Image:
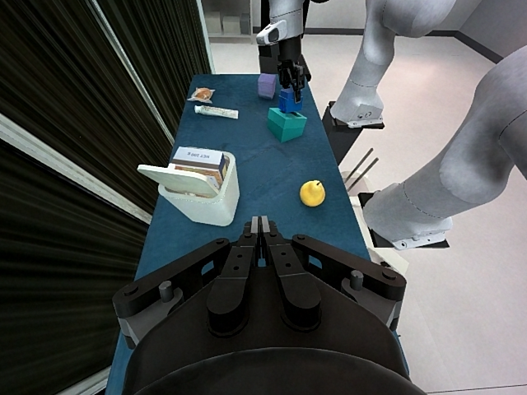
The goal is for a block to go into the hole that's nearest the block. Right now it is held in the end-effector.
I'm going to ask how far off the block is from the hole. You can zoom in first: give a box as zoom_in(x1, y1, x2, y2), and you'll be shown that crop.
zoom_in(230, 60, 330, 160)
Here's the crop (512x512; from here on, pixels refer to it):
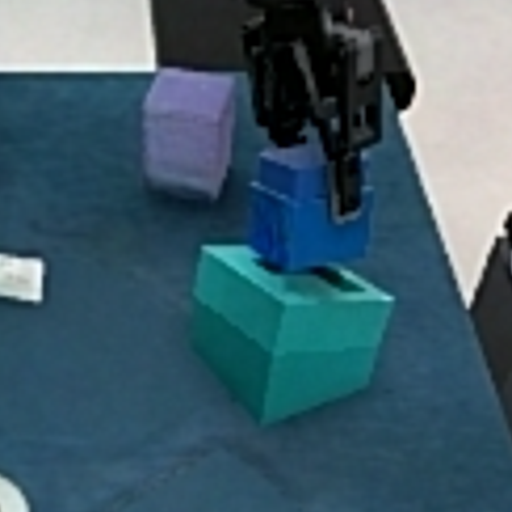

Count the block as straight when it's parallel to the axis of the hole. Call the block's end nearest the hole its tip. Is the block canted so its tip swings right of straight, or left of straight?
Right

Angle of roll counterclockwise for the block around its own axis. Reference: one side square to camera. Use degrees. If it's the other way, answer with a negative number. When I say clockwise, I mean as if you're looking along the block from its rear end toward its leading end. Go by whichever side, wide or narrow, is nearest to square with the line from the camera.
30

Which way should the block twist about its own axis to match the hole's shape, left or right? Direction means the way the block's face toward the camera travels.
Right
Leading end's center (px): [306, 252]
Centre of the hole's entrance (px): [309, 275]
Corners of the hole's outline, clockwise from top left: [249, 259], [316, 259], [370, 292], [302, 294]
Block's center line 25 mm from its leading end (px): [309, 214]
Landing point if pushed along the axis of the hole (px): [302, 269]
